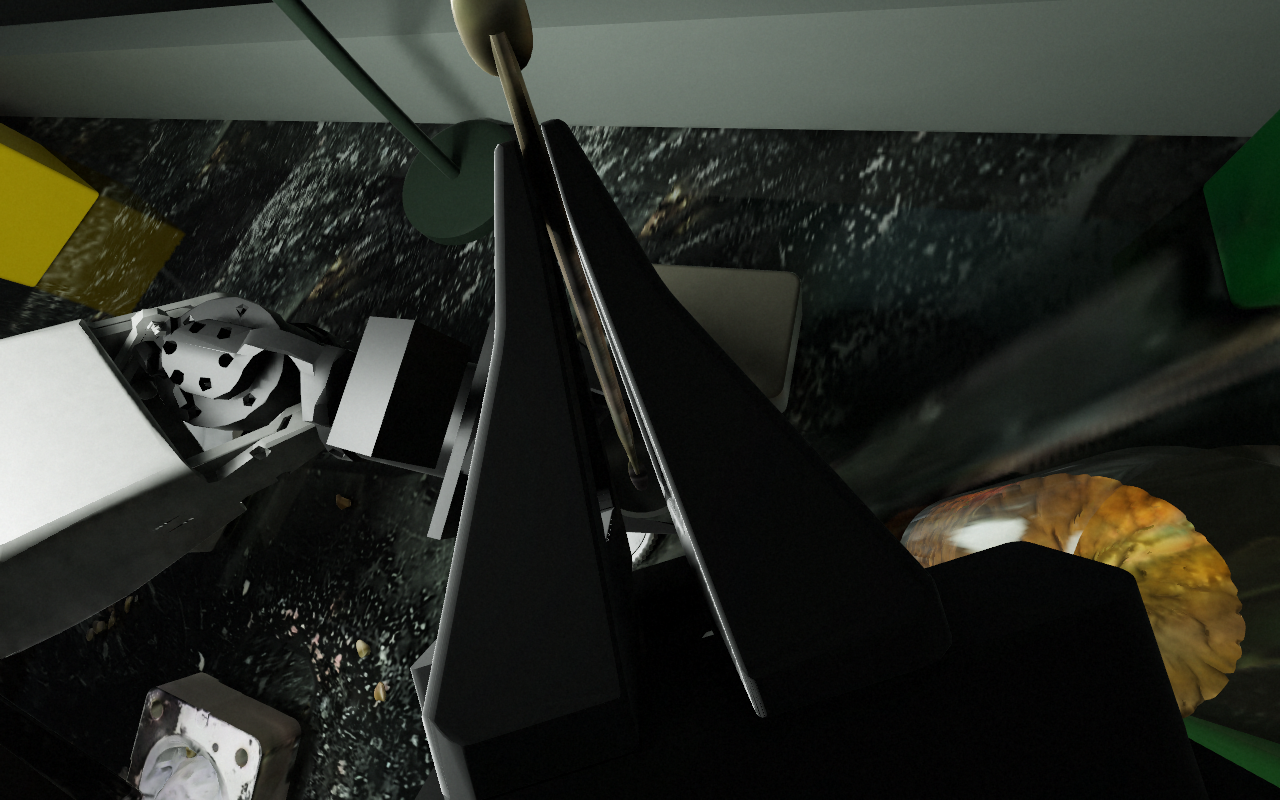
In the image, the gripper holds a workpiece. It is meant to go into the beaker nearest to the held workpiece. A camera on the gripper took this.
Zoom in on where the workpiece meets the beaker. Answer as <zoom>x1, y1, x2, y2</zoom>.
<zoom>530, 370, 870, 710</zoom>
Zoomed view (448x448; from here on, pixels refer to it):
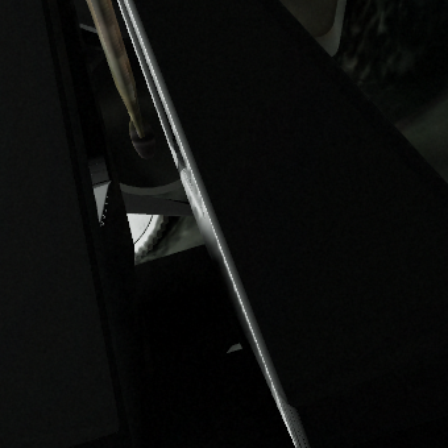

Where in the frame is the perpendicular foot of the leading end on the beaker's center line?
[146, 111]

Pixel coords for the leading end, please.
[149, 159]

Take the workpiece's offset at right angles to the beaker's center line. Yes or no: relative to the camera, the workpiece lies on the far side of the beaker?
No

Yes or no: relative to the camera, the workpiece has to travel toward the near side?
No

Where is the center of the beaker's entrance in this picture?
[146, 112]

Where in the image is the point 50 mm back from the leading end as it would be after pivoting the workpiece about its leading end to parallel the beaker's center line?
[83, 141]

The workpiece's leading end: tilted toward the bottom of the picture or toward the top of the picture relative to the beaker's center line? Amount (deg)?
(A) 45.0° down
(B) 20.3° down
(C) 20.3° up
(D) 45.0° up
B

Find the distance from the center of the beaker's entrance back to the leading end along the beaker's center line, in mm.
0.5 mm

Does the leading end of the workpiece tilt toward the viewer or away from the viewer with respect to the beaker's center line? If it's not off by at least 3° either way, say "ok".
ok

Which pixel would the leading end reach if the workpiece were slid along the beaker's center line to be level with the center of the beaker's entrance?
[150, 159]

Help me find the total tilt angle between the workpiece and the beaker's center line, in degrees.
20.3°
